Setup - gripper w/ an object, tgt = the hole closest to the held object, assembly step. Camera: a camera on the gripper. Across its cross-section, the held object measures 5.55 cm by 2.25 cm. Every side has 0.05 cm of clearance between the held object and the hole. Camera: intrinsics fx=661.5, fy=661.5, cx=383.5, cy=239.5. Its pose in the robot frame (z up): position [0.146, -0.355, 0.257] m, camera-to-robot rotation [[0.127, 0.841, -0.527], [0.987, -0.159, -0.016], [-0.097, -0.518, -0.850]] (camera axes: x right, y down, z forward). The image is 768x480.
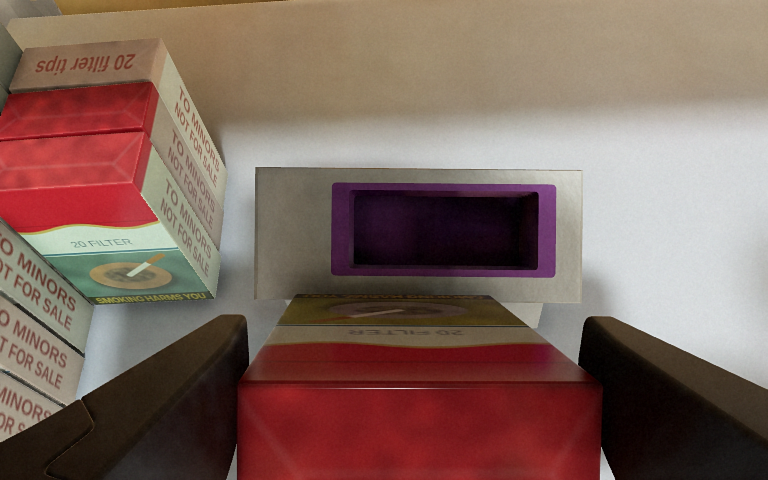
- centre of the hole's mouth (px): (443, 230)
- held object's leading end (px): (393, 333)
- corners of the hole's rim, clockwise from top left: (349, 189), (538, 191), (538, 270), (348, 268)
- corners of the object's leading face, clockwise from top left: (294, 293), (491, 294), (489, 373), (294, 372)
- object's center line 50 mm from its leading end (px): (404, 384)
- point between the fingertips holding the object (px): (411, 345)
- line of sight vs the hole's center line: 5°
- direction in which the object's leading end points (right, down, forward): [-0.03, -0.07, 1.00]
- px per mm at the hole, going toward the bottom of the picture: 3.4
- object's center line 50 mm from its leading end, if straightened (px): (394, 368)
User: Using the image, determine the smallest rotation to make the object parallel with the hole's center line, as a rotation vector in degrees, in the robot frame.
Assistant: [1, -4, -1]
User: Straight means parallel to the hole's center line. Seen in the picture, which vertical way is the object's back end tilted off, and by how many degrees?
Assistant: Down, 4°
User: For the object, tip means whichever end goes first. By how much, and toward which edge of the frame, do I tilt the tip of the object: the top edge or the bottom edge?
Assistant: 4° toward the bottom edge
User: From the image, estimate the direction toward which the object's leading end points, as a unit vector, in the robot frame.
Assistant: [-0.59, -0.04, -0.81]
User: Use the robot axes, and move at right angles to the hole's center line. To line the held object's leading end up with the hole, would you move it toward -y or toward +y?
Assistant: +y
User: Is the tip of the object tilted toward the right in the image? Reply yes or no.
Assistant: no
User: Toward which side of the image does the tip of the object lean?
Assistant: Left
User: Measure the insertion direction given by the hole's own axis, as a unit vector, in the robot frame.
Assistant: [-0.53, -0.01, -0.85]
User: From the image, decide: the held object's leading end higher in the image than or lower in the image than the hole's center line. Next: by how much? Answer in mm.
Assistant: lower, 29.3 mm
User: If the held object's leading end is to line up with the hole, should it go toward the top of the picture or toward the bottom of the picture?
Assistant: up
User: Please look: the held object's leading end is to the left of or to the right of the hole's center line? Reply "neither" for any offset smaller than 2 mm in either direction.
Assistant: left
